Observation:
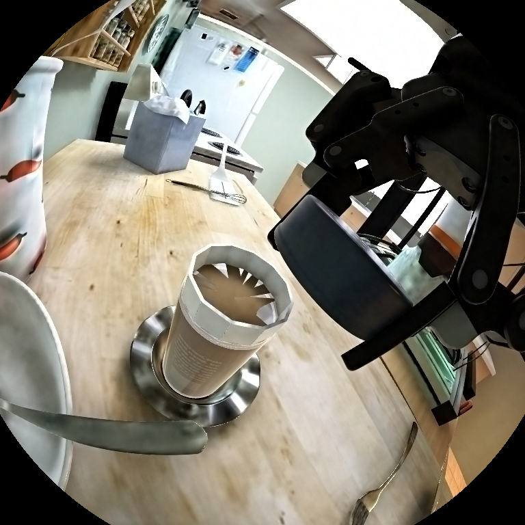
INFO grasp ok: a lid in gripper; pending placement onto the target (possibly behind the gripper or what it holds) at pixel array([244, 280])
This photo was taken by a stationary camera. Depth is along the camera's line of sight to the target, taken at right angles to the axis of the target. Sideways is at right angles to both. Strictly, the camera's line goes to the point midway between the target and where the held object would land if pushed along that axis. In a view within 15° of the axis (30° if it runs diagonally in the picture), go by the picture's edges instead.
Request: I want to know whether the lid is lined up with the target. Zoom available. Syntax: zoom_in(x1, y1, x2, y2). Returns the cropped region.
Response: zoom_in(120, 180, 400, 460)
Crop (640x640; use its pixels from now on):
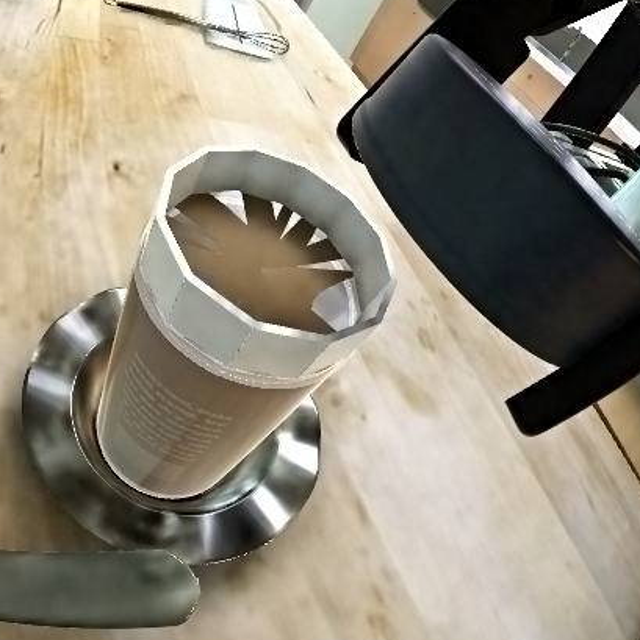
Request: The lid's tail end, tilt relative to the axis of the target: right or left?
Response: Right
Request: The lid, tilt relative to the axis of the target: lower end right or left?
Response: Left
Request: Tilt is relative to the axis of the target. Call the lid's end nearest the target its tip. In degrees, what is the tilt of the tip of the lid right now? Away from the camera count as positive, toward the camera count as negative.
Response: -8°
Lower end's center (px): (484, 225)
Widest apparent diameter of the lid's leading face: 342 px
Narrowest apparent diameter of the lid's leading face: 98 px
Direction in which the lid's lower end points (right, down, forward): [-0.60, 0.68, 0.42]
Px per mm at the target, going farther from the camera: 3.7
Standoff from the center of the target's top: 22.0 mm
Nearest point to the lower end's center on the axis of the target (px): (346, 129)
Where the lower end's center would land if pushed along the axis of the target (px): (405, 310)
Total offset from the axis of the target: 25.4 mm
